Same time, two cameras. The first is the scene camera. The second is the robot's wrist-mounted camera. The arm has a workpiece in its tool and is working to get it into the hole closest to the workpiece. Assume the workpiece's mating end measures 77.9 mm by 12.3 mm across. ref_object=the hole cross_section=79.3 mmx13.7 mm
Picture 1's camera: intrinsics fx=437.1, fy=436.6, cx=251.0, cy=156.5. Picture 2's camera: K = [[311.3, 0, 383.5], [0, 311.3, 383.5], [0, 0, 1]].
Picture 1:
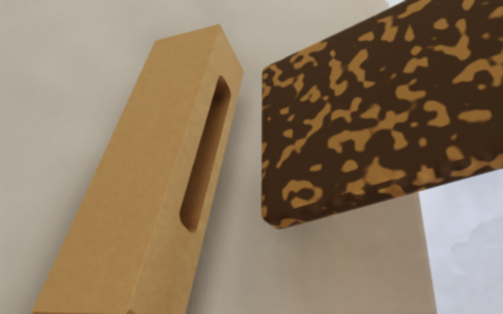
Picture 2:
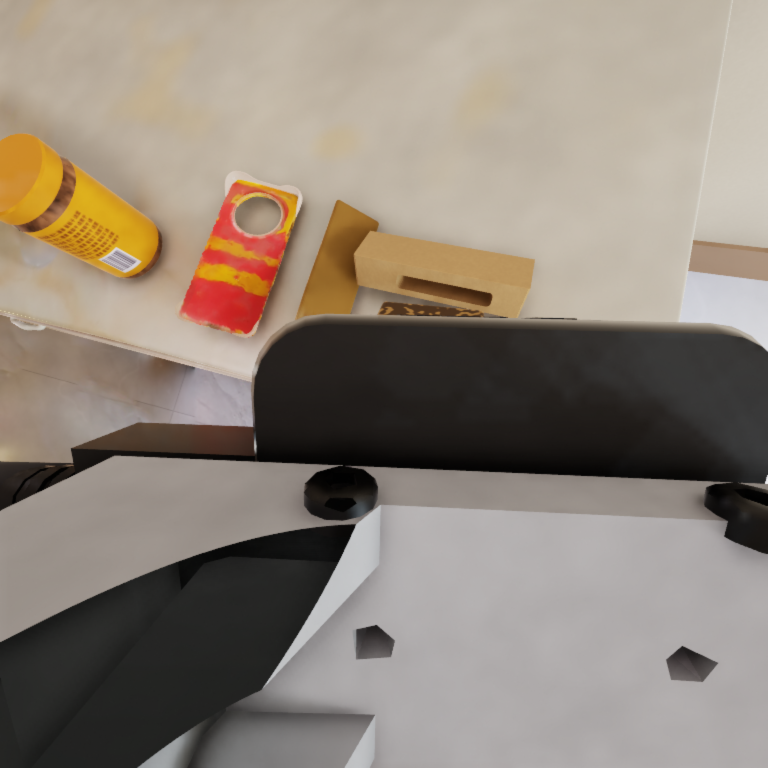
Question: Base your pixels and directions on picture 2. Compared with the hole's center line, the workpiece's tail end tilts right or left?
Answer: right

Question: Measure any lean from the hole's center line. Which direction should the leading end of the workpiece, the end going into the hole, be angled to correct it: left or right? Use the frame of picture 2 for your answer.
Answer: right

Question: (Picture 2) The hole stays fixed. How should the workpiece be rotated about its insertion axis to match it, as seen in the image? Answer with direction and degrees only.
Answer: clockwise 4 degrees

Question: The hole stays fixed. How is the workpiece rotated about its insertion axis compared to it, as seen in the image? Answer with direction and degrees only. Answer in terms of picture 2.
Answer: counterclockwise 4 degrees

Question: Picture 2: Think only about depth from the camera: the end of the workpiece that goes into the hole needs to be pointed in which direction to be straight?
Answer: Toward the camera

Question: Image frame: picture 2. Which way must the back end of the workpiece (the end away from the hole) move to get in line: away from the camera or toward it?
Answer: Away from the camera

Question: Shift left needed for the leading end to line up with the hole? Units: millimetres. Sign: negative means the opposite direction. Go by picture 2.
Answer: -1.7
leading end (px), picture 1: [265, 140]
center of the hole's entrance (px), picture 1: [208, 146]
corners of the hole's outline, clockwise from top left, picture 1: [220, 71], [231, 92], [194, 237], [177, 219]
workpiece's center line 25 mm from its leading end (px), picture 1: [323, 118]
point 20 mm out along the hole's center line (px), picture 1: [252, 139]
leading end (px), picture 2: [431, 310]
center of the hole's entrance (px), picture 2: [442, 290]
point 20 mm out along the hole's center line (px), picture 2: [436, 306]
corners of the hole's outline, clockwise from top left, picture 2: [396, 274], [493, 293], [489, 307], [396, 287]
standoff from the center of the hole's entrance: 26.3 mm
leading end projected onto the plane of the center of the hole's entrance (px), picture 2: [440, 289]
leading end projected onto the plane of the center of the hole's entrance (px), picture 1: [207, 148]
